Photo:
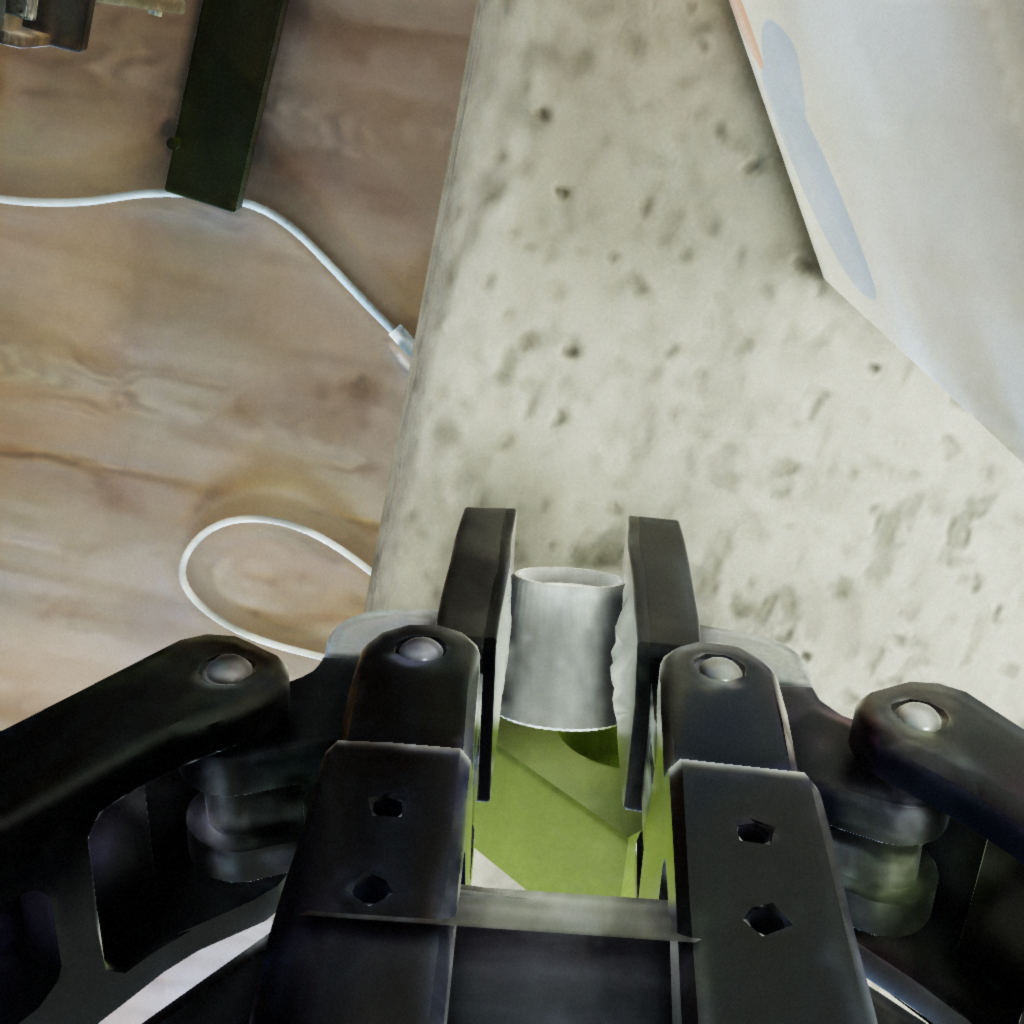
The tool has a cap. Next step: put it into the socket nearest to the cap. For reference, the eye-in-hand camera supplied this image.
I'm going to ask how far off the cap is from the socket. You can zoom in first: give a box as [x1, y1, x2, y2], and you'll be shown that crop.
[250, 510, 740, 1000]
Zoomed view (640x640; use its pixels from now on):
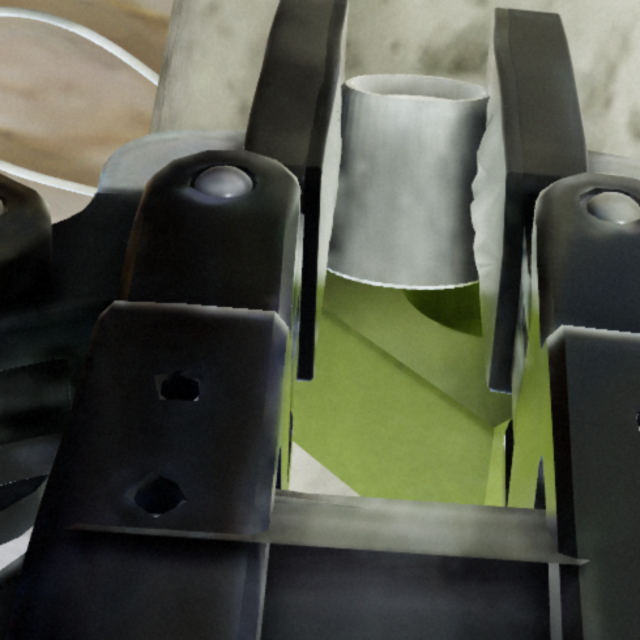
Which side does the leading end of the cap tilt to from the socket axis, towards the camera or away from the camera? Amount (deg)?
towards, 15°
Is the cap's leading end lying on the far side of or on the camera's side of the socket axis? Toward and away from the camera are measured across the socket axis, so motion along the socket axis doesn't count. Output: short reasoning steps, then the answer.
Leading end at (404, 264), socket at (493, 287)
Gap along the axis ≈ 7.9 mm
Pushed straight in, it lands at (397, 330)
Its miss has a component of 56.5 px towards the camera
Scale that way ≈ 5.22 px/mm
Offset = 56.5 / 5.22 = 10.8 mm
Answer: camera's side
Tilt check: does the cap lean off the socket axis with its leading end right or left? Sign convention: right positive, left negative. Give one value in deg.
+3
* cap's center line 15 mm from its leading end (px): (414, 116)
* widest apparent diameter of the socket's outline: 189 px
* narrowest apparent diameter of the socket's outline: 98 px
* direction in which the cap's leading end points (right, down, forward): [-0.06, 0.99, 0.12]
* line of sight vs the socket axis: 58°
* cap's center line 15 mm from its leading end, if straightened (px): (418, 129)
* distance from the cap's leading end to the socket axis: 14.3 mm
